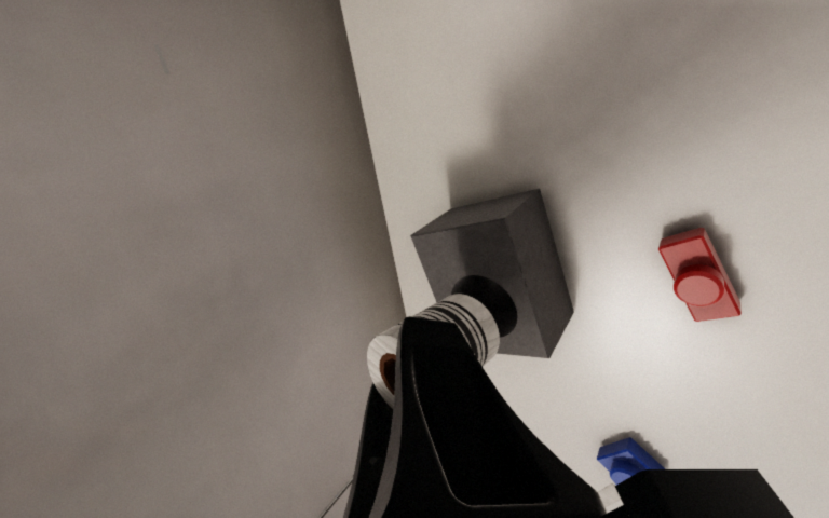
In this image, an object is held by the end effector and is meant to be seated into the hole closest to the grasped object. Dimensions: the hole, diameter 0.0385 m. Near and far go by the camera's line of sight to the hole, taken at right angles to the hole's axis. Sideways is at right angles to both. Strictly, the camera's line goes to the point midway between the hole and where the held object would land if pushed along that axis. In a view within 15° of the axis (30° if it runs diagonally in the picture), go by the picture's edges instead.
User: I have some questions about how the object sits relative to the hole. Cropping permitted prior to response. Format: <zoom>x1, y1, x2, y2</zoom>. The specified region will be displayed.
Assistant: <zoom>400, 210, 600, 410</zoom>
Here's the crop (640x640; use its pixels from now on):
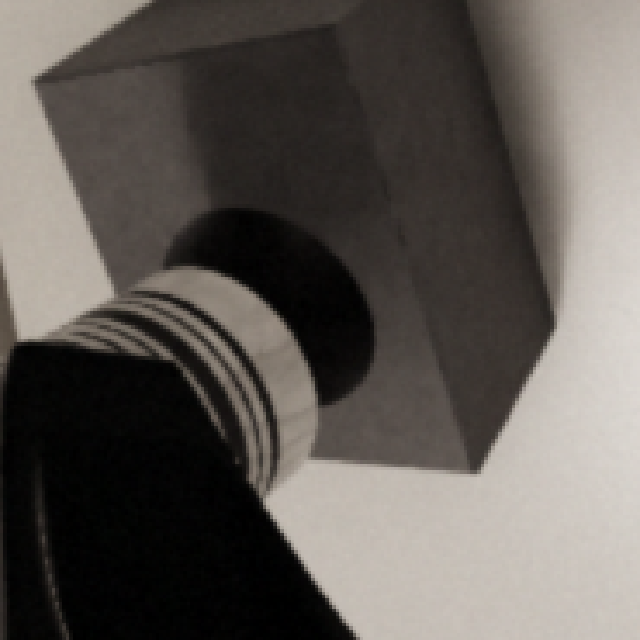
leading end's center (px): [212, 379]
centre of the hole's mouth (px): [263, 310]
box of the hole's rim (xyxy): [163, 208, 374, 408]
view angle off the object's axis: 44°
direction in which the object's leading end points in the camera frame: [0.67, -0.26, 0.70]
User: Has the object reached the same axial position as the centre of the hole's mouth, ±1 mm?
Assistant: no
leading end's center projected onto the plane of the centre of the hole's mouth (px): [296, 281]
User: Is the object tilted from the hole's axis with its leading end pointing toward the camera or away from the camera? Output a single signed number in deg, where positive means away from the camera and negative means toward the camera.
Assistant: 5
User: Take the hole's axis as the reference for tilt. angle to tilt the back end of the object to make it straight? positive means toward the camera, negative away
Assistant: -5°
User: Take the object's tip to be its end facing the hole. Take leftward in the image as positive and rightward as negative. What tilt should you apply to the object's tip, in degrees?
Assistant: 10°
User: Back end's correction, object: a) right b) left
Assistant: a
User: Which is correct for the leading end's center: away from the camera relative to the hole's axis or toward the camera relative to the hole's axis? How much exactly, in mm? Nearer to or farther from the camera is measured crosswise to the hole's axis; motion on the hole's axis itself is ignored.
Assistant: toward, 9.7 mm
